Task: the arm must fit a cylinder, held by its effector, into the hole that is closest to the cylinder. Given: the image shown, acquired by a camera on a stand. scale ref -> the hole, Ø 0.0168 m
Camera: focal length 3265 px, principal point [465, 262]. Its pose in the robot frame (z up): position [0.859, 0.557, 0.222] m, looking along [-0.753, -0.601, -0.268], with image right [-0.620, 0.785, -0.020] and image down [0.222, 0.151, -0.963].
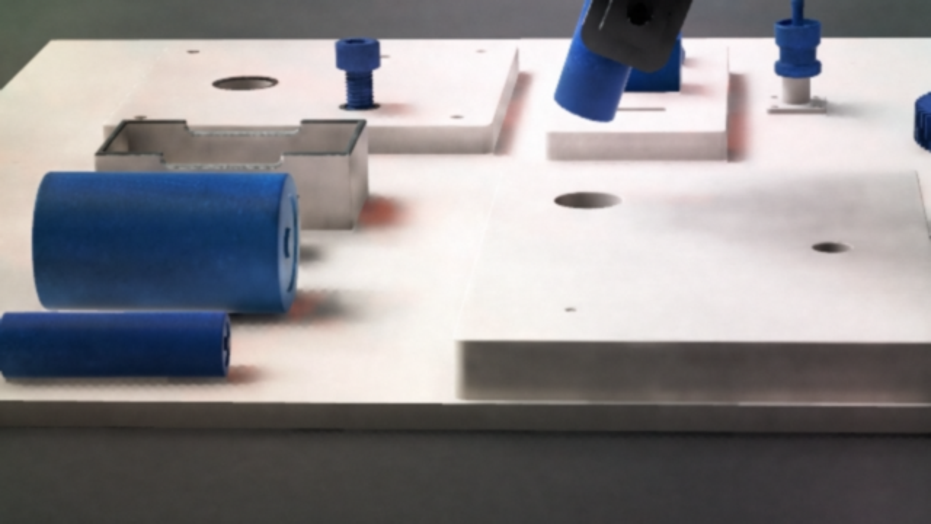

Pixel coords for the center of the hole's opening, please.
[588, 199]
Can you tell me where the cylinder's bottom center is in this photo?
[582, 110]
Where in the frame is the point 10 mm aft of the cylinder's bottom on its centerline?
[595, 72]
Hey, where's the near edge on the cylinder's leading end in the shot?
[582, 119]
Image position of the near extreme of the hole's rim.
[589, 208]
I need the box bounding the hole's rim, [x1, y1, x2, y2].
[554, 191, 623, 208]
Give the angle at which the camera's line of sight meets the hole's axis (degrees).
76°
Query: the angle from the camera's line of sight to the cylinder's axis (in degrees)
75°
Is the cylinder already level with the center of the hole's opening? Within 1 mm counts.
No
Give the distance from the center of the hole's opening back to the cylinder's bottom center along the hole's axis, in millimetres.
23.4 mm
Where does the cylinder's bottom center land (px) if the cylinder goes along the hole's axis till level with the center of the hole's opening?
[583, 203]
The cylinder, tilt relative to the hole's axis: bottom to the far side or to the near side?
Far side
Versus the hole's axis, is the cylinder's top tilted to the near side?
Yes
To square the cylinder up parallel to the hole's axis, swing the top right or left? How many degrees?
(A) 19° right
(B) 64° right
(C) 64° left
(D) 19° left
D
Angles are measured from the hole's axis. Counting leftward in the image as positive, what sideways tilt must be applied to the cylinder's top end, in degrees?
19°
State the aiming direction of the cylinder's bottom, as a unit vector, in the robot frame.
[0.15, -0.29, -0.95]
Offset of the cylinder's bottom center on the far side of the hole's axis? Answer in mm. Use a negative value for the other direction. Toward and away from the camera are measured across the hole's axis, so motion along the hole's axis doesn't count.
-3.3
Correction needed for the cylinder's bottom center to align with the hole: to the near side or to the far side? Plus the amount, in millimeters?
Far side, 3.3 mm
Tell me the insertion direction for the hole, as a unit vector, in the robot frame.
[0.00, 0.00, -1.00]
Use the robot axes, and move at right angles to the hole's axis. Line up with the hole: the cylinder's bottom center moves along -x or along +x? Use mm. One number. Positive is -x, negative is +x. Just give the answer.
3.4
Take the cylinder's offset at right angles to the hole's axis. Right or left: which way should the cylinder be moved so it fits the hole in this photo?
right
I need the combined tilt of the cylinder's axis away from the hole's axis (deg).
19°
